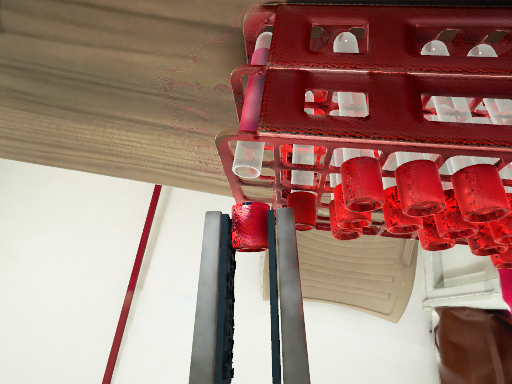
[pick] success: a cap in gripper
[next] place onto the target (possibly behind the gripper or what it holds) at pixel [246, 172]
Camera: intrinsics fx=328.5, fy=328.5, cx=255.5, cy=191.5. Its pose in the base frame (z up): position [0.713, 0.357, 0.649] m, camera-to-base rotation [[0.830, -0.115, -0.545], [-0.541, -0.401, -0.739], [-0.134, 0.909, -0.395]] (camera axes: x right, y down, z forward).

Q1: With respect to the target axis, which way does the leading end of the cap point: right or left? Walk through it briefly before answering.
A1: Leading end at (250, 206)
10 mm back along its center line: (251, 232)
If it were straight, that would be at (246, 231)
The difference has a component of 4.6 px right
At about 2.73 px/mm, that's 4.6 / 2.73 = 1.7 mm
Its rear end leans asin(1.7 / 10) = 10° that way, so its leading end points left
Answer: Left
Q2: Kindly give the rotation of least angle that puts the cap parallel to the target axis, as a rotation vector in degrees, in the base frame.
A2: [-11, -4, 0]
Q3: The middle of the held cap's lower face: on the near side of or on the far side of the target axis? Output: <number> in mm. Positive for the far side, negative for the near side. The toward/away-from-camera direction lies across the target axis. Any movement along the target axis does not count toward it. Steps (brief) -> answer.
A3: Leading end at (250, 206), target at (246, 172)
Gap along the axis ≈ 13.9 mm
Pushed straight on, it lands at (255, 173)
Its miss has a component of 0.1 px to the far side
Scale that way ≈ 1.13 px/mm
Offset = 0.1 / 1.13 = 0.1 mm
Answer: 0.1
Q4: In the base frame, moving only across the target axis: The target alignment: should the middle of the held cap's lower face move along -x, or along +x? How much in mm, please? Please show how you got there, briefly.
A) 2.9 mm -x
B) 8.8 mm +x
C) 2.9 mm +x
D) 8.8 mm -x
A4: Move right ≈ -3.7 mm, along [0.79, -0.61, 0.00]
Move to the far side ≈ -0.1 mm, along [-0.61, -0.79, 0.00]
x: -3.7 × 0.79 + -0.1 × -0.61 = -2.9 mm
Answer: A
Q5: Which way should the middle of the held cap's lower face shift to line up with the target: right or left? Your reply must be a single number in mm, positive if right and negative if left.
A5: -3.7
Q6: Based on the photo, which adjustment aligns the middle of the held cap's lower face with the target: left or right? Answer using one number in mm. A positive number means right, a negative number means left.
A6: -3.7
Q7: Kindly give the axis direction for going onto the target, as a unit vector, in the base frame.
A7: [0.00, 0.00, -1.00]
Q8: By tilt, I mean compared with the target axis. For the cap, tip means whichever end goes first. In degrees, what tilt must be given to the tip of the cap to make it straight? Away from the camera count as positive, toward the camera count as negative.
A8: +6°
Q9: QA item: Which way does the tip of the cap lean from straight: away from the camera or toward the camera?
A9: The tip leans 6° toward the camera.
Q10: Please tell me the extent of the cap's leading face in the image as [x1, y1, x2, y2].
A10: [231, 201, 269, 211]
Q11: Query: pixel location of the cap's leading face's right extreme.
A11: (269, 206)
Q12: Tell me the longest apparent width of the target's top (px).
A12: 29 px
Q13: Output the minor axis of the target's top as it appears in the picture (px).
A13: 13 px
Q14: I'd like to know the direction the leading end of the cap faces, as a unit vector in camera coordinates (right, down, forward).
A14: [-0.03, -0.96, 0.29]
